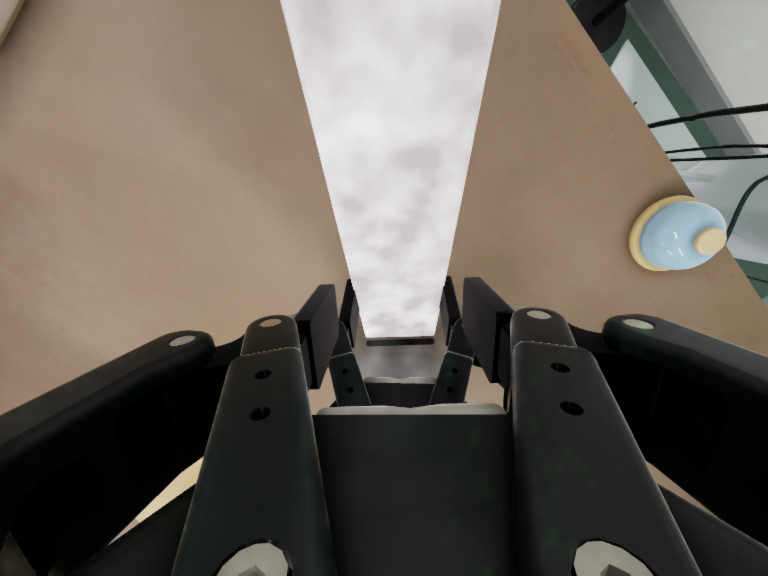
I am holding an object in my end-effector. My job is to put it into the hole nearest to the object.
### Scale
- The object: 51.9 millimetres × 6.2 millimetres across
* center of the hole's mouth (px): (400, 342)
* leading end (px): (399, 333)
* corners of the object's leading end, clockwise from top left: (365, 331), (434, 329), (434, 336), (365, 338)
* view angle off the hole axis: 47°
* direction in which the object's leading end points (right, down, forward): [0.05, 0.55, 0.83]
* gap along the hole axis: 8 mm
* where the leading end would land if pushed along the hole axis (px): (400, 342)
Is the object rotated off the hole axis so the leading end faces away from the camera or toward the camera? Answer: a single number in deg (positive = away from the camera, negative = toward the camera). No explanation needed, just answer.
24
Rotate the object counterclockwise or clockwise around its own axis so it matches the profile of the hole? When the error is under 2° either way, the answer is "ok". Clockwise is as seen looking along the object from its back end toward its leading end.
ok
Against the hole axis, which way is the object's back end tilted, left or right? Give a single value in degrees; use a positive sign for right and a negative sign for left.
0
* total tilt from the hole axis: 24°
